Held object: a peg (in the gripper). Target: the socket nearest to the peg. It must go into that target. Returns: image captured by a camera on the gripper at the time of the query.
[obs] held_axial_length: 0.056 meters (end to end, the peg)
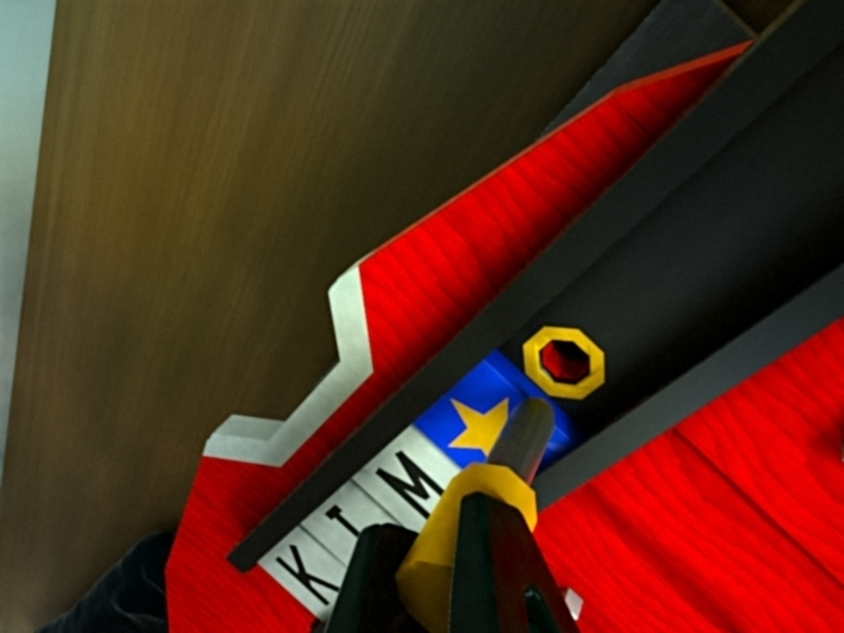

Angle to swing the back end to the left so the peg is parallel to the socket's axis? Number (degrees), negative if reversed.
0
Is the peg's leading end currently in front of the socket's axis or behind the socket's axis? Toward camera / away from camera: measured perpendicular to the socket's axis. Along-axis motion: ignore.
behind
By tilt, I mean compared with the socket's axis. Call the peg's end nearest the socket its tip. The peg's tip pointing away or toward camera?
away
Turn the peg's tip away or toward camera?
toward
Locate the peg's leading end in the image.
(537, 410)
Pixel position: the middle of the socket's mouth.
(563, 363)
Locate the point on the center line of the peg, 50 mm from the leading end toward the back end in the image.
(455, 575)
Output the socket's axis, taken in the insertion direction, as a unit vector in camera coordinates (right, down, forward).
[0.40, -0.46, 0.79]
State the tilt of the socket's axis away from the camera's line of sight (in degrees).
35°
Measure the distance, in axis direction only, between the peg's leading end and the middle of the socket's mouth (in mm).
11 mm
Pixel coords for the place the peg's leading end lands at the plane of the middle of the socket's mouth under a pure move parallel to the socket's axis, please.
(551, 383)
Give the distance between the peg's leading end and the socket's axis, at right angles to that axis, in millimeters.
7 mm
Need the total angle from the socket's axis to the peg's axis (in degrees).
2°
